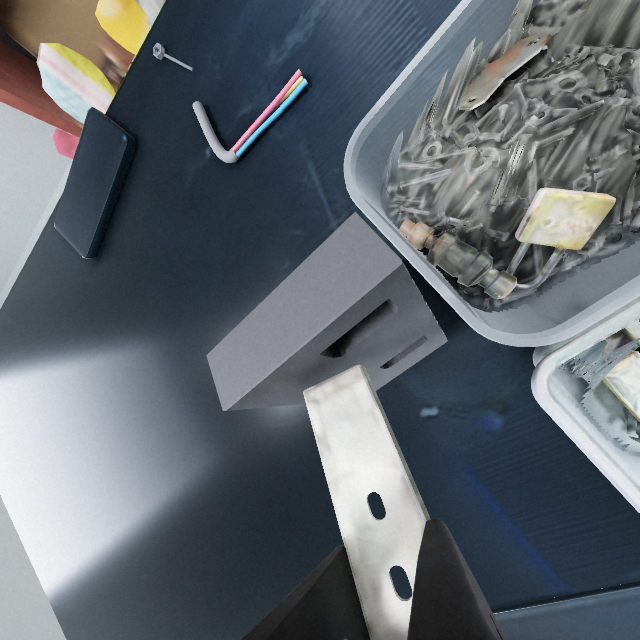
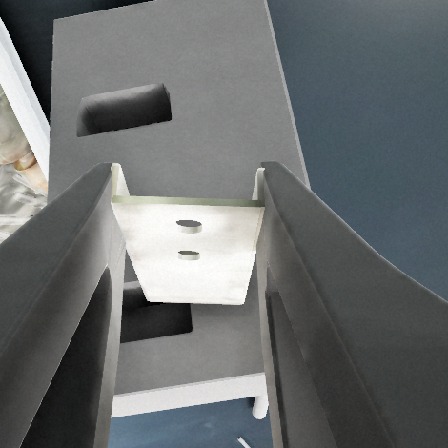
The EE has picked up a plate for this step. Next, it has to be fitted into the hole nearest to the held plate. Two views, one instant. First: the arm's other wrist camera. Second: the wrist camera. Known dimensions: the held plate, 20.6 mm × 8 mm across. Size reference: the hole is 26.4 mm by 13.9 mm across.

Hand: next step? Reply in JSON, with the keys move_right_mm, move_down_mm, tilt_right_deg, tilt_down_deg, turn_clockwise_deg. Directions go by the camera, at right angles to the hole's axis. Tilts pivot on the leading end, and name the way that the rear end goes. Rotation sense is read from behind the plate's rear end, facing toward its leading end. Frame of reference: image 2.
{"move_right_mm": -15.7, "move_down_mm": 2.7, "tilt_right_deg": -9, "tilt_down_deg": -6, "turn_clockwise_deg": -9}
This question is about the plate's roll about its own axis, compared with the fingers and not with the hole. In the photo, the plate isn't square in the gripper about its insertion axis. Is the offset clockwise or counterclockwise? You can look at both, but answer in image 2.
Clockwise
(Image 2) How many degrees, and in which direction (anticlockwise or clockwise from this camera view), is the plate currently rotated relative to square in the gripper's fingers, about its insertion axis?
3°, clockwise
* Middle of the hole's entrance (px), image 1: (361, 332)
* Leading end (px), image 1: (335, 379)
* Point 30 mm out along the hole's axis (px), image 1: (424, 423)
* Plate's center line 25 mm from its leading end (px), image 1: (365, 466)
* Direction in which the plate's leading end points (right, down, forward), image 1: [-0.29, -0.80, 0.53]
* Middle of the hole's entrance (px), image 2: (132, 310)
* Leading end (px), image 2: (196, 285)
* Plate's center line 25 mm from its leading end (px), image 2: (193, 248)
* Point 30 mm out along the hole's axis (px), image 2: (89, 259)
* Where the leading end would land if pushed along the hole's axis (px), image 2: (201, 295)
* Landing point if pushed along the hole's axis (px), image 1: (325, 361)
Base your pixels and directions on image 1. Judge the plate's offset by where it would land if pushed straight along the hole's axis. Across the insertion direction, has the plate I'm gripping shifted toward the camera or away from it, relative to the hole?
It has shifted away from the camera.
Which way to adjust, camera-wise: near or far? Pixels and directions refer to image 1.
Near.
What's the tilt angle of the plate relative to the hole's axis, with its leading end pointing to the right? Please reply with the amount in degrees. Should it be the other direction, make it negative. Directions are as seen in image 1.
9
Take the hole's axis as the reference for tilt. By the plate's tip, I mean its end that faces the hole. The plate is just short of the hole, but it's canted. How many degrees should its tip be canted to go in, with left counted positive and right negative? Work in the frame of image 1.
+9°
